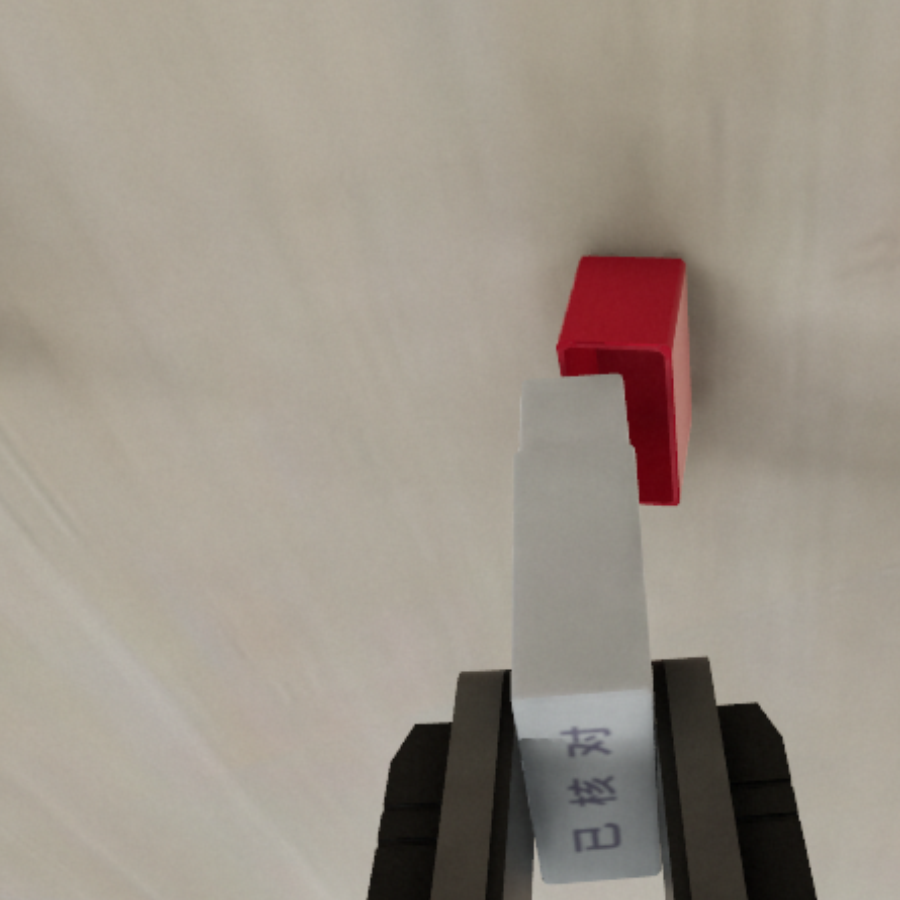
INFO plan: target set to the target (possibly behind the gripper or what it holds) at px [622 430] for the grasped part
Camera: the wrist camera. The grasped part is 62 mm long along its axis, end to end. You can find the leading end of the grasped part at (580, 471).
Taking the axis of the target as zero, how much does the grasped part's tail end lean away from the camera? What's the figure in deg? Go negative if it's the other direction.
-14

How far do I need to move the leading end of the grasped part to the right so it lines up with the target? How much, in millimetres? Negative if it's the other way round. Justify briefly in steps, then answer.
Leading end at (580, 471), target at (622, 430)
Gap along the axis ≈ 9.6 mm
Pushed straight in, it lands at (590, 427)
Its miss has a component of 31.8 px to the left
Scale that way ≈ 6.17 px/mm
Offset = 31.8 / 6.17 = 5.2 mm
Answer: 5.2

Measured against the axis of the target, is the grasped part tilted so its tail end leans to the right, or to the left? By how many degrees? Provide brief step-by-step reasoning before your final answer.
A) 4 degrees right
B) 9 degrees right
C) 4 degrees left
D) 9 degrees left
Leading end at (580, 471)
50 mm back along its center line: (589, 714)
If it were straight, that would be at (515, 761)
The difference has a component of 61.8 px to the right
At about 8.09 px/mm, that's 61.8 / 8.09 = 7.6 mm
Its tail end leans asin(7.6 / 50) = 9° that way, so its leading end points to the left
Answer: B

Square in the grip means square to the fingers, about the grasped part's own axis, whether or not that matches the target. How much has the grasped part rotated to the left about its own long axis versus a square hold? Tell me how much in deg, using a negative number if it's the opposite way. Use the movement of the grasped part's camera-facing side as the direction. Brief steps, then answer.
Across its leading end, its midline runs from (532, 474) to (628, 468)
Square in the fingers, that would run from (532, 474) to (628, 468)
So it's rolled about 0°
Answer: 0
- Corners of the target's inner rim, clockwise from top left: (561, 346), (665, 350), (674, 504), (585, 499)
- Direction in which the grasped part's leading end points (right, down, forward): [-0.07, -0.62, 0.78]
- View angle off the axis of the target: 47 degrees
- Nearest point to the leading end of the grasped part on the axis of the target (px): (613, 474)
